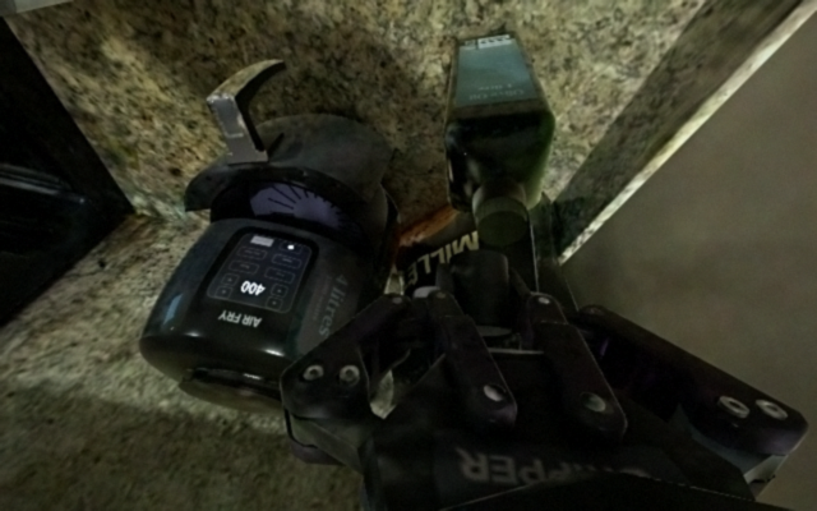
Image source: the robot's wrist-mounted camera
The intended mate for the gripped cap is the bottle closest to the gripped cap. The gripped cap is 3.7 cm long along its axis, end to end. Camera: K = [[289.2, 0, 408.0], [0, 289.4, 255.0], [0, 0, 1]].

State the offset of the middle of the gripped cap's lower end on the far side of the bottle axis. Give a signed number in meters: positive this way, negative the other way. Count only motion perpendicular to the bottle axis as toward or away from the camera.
0.003
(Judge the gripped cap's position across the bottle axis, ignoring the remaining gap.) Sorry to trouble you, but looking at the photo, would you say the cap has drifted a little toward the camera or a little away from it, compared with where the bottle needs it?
away
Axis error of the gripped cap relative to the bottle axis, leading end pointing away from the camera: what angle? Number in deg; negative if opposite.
-18
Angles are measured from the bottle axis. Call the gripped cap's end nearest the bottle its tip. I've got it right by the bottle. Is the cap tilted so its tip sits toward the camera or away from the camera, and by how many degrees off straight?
Tip toward the camera, 18°
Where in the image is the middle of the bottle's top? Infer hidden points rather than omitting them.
(501, 229)
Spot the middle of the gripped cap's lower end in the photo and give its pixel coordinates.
(477, 261)
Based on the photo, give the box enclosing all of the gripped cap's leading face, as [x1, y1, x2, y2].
[448, 249, 506, 271]
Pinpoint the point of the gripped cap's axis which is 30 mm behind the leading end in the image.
(479, 316)
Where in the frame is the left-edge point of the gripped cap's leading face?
(449, 262)
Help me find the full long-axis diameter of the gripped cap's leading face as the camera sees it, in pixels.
58 px
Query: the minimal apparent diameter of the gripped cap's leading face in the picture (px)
22 px
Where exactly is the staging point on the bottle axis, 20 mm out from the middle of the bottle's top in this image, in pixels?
(504, 255)
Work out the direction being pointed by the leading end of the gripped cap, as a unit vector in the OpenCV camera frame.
[0.06, -0.91, 0.40]
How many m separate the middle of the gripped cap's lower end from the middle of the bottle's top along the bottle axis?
0.021 m
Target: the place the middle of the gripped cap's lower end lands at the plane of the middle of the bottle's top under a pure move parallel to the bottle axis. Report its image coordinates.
(476, 234)
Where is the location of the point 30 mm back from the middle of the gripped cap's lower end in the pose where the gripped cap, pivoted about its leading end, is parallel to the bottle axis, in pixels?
(478, 309)
